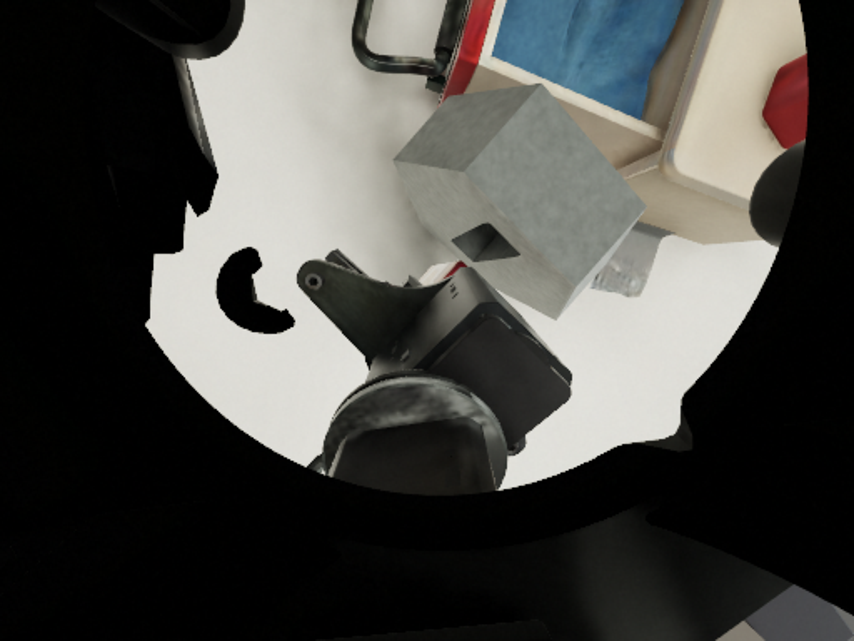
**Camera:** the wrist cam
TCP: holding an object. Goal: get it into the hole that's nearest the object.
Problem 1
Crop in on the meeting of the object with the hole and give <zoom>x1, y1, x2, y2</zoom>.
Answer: <zoom>370, 150, 540, 320</zoom>
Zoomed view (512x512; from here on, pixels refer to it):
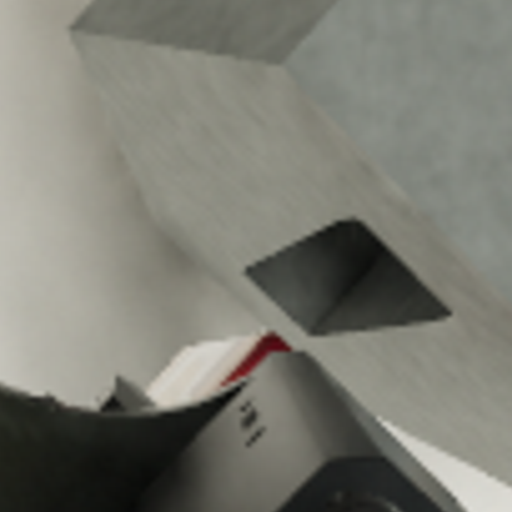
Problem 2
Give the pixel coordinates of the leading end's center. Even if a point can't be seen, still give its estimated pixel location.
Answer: (254, 366)
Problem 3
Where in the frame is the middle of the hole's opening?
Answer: (327, 289)
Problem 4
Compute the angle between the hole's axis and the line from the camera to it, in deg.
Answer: 75°
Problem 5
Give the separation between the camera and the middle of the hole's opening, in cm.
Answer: 19.3 cm
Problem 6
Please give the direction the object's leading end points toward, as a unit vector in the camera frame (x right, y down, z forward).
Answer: [0.67, -0.75, 0.01]
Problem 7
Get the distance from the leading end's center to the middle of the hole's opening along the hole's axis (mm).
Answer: 19.3 mm
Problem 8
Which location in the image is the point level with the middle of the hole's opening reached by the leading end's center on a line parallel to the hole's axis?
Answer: (320, 291)
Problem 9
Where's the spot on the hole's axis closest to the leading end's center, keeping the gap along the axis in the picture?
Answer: (260, 366)
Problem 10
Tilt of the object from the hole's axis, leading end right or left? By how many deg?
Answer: 0°
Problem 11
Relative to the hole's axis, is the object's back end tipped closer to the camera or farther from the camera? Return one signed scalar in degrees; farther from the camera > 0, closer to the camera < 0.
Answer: -1
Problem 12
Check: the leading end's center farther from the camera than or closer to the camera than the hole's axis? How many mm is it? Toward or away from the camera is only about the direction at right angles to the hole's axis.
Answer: Unclear from this view: somewhere between 0.0 mm and 15.0 mm farther. A closer look or another angle would help.
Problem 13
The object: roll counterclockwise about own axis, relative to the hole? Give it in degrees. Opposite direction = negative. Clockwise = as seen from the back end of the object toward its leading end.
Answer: -1
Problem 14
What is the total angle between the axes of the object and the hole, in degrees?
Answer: 1°
